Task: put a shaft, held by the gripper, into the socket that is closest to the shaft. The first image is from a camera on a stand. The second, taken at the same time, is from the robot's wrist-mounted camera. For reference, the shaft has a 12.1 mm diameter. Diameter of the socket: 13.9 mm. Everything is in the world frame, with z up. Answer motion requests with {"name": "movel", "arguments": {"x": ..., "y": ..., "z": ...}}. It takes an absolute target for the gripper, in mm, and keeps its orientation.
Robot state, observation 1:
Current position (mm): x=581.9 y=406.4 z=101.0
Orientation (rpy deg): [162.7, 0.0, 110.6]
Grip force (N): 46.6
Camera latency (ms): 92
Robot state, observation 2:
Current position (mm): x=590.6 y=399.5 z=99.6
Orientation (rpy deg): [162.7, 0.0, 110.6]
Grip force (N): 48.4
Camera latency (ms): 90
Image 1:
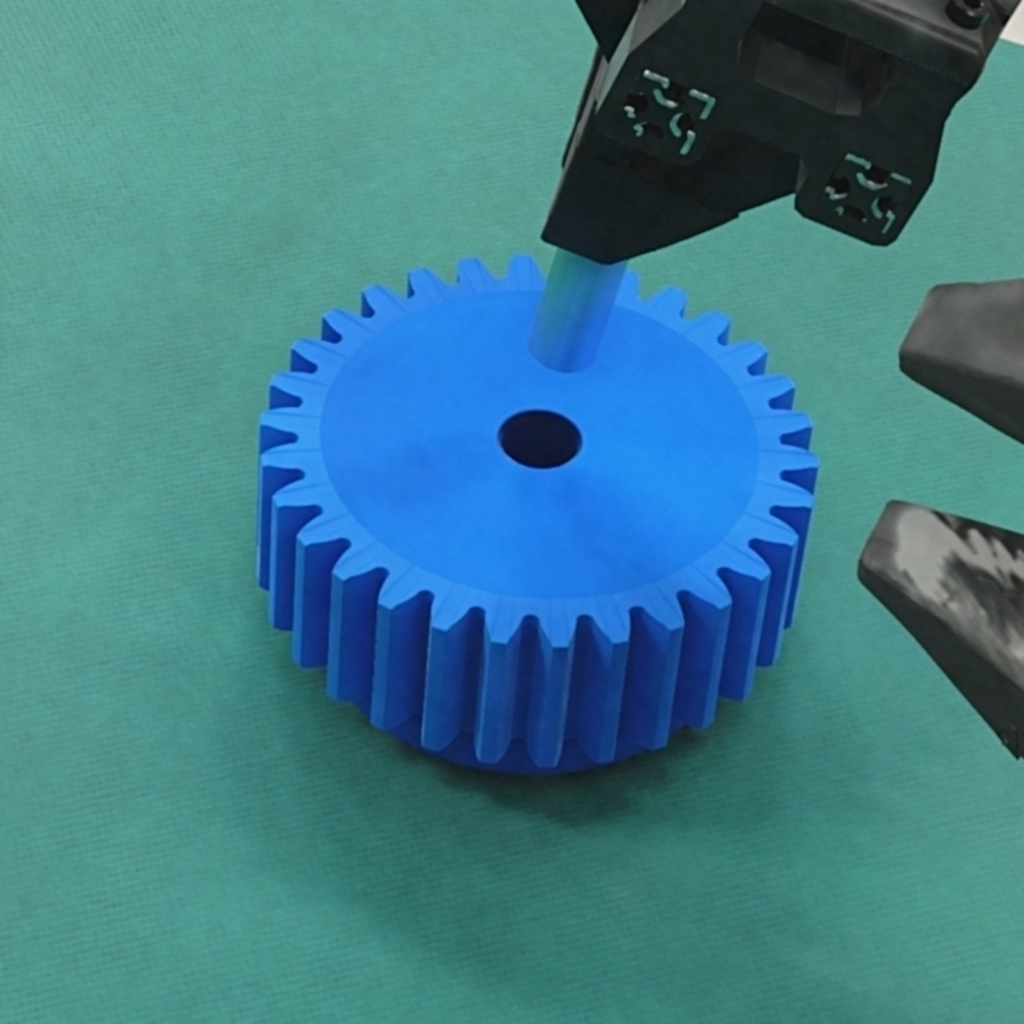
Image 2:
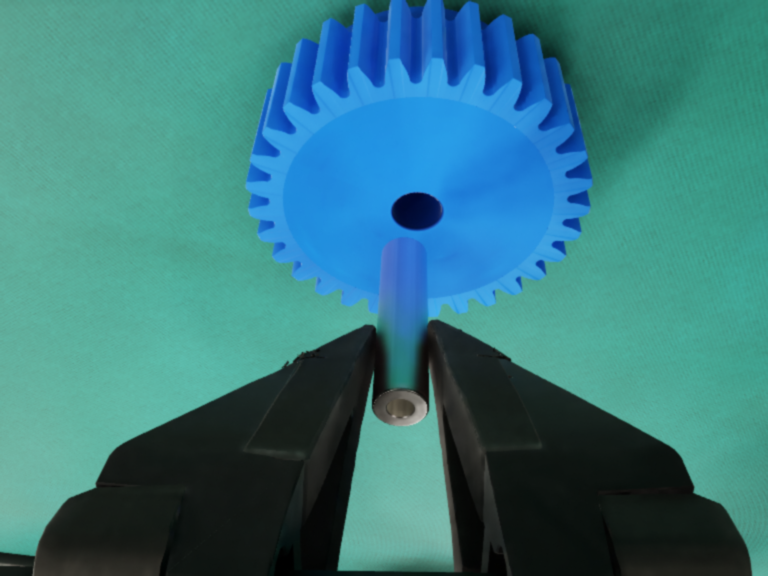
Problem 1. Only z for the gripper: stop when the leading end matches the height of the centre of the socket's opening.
{"name": "movel", "arguments": {"x": 590.6, "y": 399.5, "z": 81.0}}
